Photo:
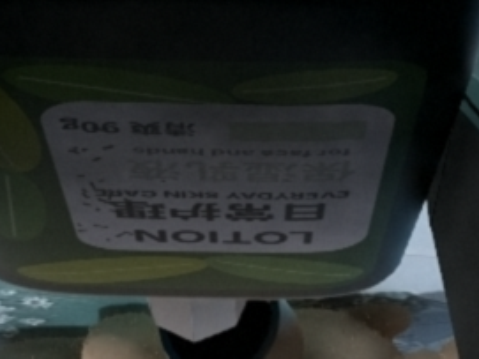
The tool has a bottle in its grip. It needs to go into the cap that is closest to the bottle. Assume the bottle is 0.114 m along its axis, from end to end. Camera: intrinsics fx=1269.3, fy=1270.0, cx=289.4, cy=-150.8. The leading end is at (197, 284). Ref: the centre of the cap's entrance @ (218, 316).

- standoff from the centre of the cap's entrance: 27 mm
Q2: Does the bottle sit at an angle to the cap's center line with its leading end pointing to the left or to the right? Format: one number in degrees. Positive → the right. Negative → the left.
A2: -12
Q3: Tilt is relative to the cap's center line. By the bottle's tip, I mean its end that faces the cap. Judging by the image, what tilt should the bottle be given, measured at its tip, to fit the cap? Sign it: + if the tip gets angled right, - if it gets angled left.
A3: 12°
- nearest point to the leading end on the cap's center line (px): (178, 271)
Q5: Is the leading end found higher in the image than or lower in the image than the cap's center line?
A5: lower
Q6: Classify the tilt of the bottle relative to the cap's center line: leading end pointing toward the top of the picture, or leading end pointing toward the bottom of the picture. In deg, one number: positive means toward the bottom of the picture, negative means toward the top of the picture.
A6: 2
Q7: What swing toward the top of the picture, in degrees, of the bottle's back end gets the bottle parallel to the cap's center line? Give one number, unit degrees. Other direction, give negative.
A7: -2
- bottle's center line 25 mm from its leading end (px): (192, 227)
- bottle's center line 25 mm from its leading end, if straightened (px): (153, 233)
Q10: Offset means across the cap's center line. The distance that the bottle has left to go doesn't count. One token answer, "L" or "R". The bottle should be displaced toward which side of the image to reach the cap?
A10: L
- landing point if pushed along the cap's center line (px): (235, 327)
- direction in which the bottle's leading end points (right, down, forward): [-0.03, 0.58, 0.81]
